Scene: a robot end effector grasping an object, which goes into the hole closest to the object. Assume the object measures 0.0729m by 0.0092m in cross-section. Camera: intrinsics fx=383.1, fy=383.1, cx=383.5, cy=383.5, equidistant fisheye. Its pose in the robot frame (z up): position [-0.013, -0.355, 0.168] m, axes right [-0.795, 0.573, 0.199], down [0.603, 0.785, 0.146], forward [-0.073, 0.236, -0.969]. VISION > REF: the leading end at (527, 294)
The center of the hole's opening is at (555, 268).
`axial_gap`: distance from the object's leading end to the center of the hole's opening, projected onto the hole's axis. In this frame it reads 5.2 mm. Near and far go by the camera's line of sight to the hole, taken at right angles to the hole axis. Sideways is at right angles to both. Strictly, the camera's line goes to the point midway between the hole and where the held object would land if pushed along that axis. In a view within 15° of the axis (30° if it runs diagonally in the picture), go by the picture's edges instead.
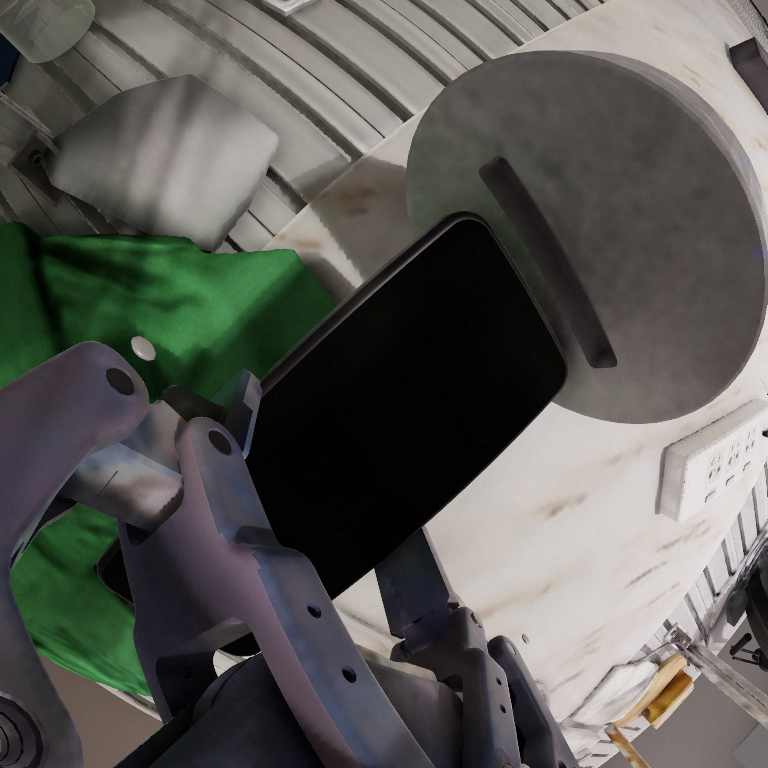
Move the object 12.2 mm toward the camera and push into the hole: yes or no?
No. Swing the object's back end 18° toward the camera, pivoting on its leading end. Roll it 10° counterclockwise, as seen from its back end. Then make that move, and push it straight in.
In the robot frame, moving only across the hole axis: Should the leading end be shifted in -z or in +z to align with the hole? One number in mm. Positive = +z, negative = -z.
+11.2
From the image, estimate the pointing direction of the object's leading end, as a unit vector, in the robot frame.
[-0.99, -0.11, 0.02]
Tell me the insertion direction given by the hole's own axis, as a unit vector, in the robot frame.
[-0.96, 0.00, -0.26]
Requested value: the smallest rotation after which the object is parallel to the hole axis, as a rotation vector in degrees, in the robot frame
[2, -16, -6]
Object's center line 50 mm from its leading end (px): (416, 401)
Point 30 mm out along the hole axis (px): (503, 320)
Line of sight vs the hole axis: 40°
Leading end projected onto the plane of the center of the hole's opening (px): (535, 286)
